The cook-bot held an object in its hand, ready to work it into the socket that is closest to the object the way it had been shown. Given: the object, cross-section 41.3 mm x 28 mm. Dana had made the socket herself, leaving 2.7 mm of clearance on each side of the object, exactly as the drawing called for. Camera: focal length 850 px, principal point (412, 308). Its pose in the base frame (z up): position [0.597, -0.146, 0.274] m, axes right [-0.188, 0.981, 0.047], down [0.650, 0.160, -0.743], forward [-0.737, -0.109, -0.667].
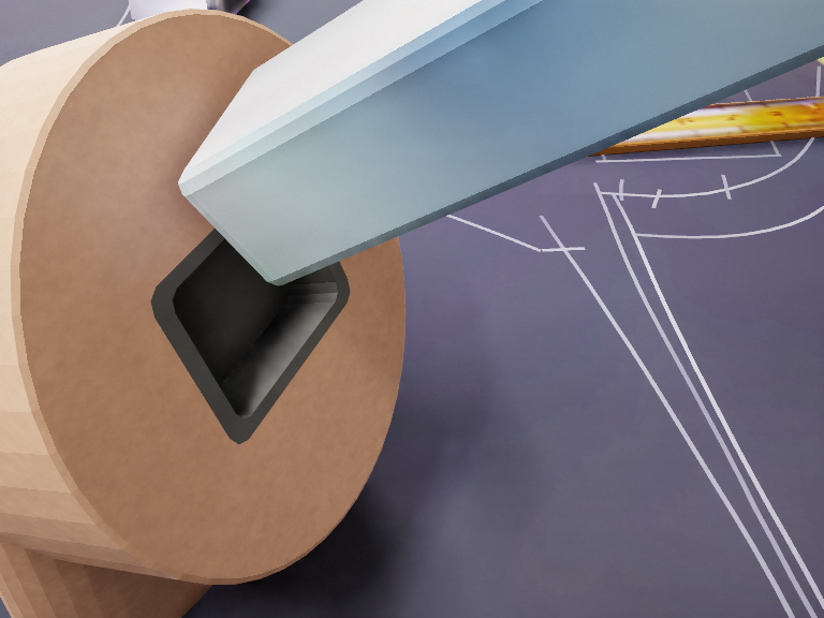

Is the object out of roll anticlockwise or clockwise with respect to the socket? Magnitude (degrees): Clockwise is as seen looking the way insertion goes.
8.5 degrees anticlockwise

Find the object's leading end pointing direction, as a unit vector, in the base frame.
[-0.07, -0.79, -0.61]

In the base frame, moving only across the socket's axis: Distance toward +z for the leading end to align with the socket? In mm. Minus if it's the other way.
-24.5

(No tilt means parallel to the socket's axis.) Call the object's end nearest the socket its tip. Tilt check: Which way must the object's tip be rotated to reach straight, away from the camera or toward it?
The tip must be rotated 2.3° toward the camera.

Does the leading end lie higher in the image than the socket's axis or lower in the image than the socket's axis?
Higher

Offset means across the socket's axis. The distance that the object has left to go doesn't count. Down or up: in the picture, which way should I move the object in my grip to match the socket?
down

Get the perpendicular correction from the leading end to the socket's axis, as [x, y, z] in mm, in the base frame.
[3.9, 10.4, -24.5]

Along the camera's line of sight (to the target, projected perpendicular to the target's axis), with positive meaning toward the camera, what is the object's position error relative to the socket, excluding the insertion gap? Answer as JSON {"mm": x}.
{"mm": 11.6}

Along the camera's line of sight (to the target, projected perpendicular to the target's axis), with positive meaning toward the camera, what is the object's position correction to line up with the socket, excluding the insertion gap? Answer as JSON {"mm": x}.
{"mm": -11.6}

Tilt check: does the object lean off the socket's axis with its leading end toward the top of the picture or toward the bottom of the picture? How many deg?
14.5 degrees down

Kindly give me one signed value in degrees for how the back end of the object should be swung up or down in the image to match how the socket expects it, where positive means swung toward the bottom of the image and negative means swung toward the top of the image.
+14.5°

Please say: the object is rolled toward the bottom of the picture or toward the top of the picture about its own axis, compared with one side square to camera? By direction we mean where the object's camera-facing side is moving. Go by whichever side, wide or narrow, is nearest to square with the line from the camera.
Down

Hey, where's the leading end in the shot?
(258, 178)

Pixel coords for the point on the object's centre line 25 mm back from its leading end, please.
(353, 127)

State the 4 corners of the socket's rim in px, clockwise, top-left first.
(285, 176), (341, 293), (243, 426), (166, 298)

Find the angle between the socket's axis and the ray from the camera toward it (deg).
49.9

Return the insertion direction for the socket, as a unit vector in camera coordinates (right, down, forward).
[-0.86, 0.04, 0.51]

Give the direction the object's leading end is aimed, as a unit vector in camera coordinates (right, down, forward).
[-0.79, 0.28, 0.55]

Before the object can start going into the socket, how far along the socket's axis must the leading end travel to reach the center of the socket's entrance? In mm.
11.7 mm

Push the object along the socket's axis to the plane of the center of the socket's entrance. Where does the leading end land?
(214, 185)

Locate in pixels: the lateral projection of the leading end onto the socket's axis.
(308, 293)
